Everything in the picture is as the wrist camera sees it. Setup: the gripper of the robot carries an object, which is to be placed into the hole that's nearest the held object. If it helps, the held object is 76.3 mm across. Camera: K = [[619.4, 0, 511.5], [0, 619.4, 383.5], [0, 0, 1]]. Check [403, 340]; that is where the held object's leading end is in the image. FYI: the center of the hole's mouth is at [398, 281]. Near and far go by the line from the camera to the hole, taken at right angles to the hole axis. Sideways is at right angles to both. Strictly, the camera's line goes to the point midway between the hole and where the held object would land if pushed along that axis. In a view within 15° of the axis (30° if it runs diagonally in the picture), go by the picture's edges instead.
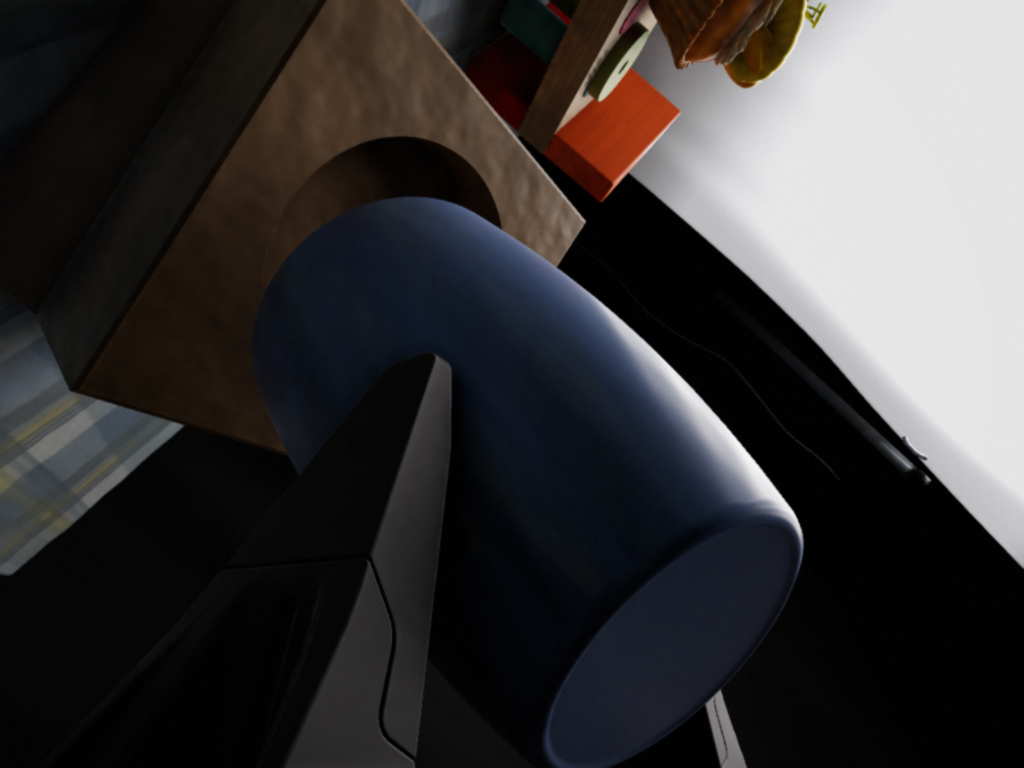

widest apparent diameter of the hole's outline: 278 px
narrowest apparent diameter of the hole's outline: 230 px
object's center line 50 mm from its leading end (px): [494, 441]
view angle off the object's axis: 34°
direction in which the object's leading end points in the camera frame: [-0.51, -0.47, 0.72]
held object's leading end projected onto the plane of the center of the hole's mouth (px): [374, 319]
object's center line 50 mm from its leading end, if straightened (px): [527, 429]

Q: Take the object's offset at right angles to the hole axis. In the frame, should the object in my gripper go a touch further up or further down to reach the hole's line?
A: up

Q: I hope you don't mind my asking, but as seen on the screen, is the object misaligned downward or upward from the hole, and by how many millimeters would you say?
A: Downward, 12.7 mm

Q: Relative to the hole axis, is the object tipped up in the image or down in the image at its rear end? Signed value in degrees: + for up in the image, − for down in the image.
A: -6

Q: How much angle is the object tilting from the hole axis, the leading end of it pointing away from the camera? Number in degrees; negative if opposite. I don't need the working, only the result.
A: +8

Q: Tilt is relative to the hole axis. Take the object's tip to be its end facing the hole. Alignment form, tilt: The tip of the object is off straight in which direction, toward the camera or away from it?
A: The tip is off straight by 8° away from the camera.
